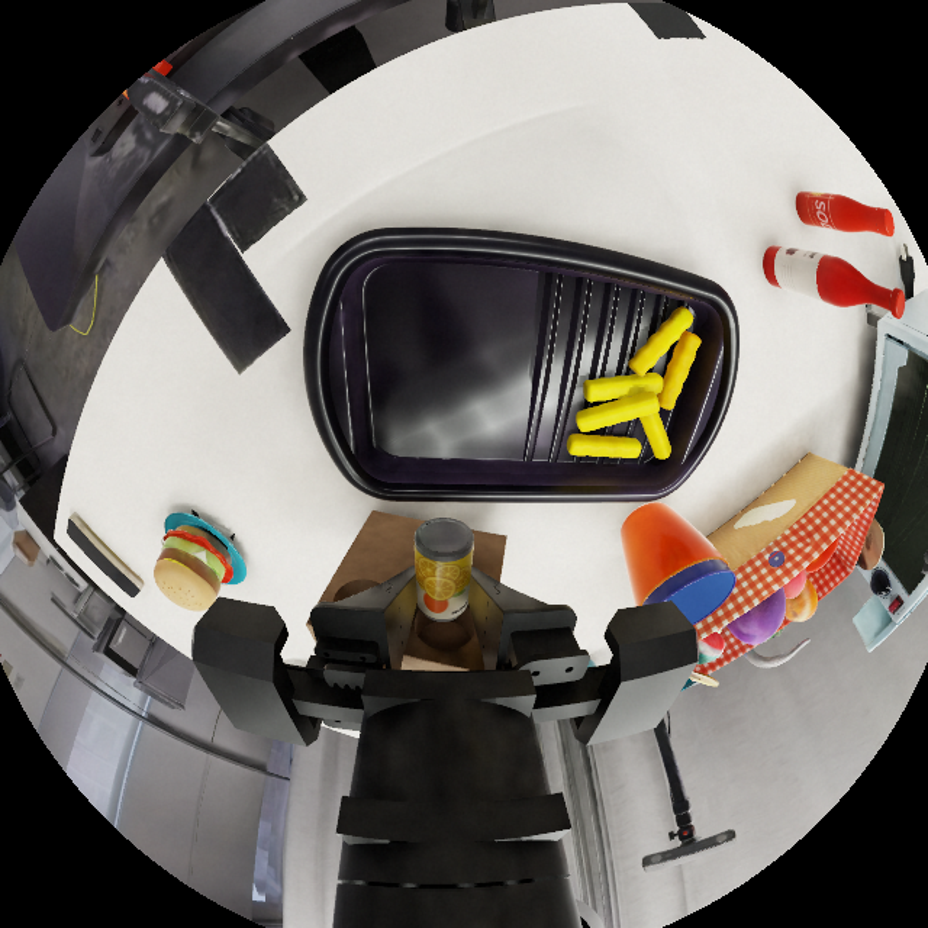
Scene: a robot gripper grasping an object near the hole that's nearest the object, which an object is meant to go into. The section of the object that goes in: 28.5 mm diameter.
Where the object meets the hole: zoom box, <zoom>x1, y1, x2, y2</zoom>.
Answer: <zoom>350, 510, 520, 680</zoom>
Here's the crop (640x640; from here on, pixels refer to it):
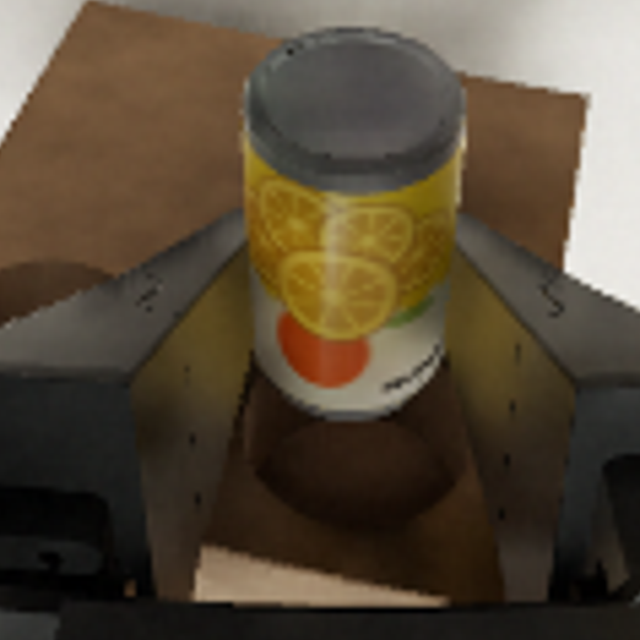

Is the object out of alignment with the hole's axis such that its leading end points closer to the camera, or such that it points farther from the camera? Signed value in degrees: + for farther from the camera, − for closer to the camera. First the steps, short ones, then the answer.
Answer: Leading end at [347, 360]
50 mm back along its center line: [354, 111]
If it were straight, that would be at [355, 136]
The difference has a component of 26.4 px farther from the camera
At about 5.84 px/mm, that's 26.4 / 5.84 = 4.5 mm
Its rear end leans asin(4.5 / 50) = 5° that way, so its leading end points closer to the camera
=> -5

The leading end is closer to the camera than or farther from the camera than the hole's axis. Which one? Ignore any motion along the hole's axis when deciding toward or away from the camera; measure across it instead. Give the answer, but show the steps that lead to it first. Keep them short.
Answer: Leading end at [347, 360], hole at [358, 425]
Gap along the axis ≈ 1.6 mm
Pushed straight in, it lands at [347, 366]
Its miss has a component of 58.9 px farther from the camera
Scale that way ≈ 5.61 px/mm
Offset = 58.9 / 5.61 = 10.5 mm
=> farther

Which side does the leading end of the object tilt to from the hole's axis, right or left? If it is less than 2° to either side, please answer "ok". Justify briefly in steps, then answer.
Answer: Leading end at [347, 360]
50 mm back along its center line: [354, 111]
If it were straight, that would be at [355, 136]
The difference has a component of 2.6 px left
At about 8.07 px/mm, that's 2.6 / 8.07 = 0.3 mm
Its rear end leans asin(0.3 / 50) = 0° that way
=> ok

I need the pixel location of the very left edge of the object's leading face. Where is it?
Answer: [267, 356]

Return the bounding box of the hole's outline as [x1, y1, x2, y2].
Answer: [243, 332, 474, 528]

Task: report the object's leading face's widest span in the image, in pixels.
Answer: 159 px

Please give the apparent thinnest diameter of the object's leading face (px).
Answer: 123 px

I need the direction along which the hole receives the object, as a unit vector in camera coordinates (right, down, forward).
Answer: [-0.06, 0.83, 0.55]

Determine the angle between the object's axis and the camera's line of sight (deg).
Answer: 38°

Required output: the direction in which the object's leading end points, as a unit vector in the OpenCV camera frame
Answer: [-0.06, 0.88, 0.47]
